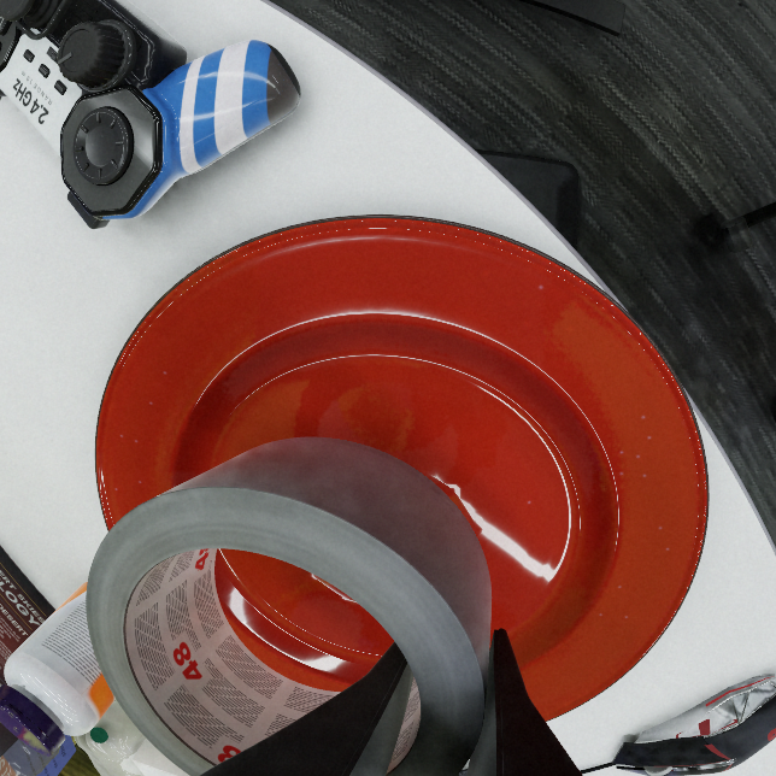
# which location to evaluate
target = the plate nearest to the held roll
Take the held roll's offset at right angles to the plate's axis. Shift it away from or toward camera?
Away
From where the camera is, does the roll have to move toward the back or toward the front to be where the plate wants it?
back
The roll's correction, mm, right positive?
13.2 mm
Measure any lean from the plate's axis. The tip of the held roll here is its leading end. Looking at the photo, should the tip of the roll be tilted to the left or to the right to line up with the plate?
To the left.
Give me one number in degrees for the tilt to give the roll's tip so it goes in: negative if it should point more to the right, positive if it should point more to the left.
+5°
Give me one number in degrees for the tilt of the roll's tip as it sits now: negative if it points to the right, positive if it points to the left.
-5°
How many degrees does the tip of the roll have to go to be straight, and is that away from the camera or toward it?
13°, toward the camera
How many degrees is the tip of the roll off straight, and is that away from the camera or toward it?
13°, away from the camera
